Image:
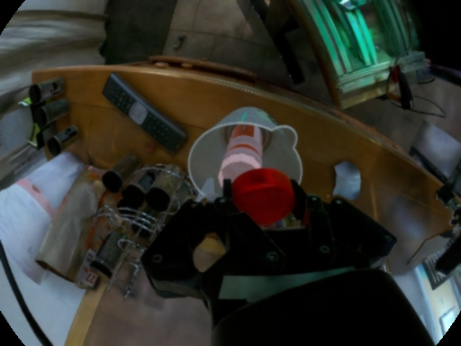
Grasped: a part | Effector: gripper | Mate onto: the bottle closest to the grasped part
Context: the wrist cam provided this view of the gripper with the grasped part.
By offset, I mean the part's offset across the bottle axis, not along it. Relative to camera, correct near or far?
Far
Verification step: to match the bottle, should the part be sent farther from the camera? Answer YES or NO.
YES
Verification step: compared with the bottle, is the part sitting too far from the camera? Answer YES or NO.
NO
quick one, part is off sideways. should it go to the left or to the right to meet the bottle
to the left
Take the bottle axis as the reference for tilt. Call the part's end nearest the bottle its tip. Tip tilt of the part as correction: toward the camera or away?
As correction, the tip should be tilted 9° away from the camera.
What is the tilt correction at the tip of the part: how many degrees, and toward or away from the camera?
9° away from the camera
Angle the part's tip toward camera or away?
away
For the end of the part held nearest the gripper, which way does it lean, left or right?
right
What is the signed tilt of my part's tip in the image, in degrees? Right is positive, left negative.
-6°
